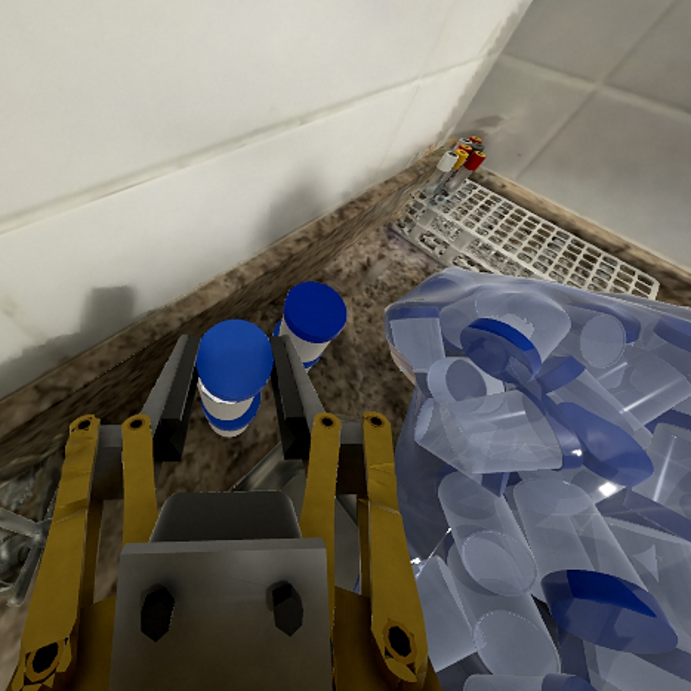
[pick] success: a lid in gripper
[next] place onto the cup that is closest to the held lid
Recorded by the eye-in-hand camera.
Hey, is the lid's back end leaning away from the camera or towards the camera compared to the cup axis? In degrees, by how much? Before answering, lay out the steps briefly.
If it were straight, the lid would be seen about 20° from end-on
It's seen about 17° from end-on
Its back end leans 20 - 17 = 3° towards the camera, so its bottom points away from the camera
So: Towards, 3°
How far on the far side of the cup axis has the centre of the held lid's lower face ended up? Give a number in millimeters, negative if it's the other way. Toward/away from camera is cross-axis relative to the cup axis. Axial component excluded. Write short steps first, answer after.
Bottom at x=234, y=360, cup at x=228, y=366
Gap along the axis ≈ 9.6 mm
Pushed straight on, it lands at x=234, y=366
Its miss has a component of 0.9 px away from the camera
Scale that way ≈ 1.61 px/mm
Offset = 0.9 / 1.61 = 0.6 mm
So: 0.6
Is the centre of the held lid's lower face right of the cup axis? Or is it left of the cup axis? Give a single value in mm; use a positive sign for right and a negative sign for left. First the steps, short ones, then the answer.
Bottom at x=234, y=360, cup at x=228, y=366
Gap along the axis ≈ 9.6 mm
Pushed straight on, it lands at x=234, y=366
Its miss has a component of 5.5 px right
Scale that way ≈ 1.58 px/mm
Offset = 5.5 / 1.58 = 3.5 mm
So: 3.5
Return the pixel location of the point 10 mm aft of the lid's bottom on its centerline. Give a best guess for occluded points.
x=235, y=355
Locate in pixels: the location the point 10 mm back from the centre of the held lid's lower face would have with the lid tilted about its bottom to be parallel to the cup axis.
x=235, y=354
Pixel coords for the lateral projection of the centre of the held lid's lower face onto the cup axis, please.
x=229, y=361
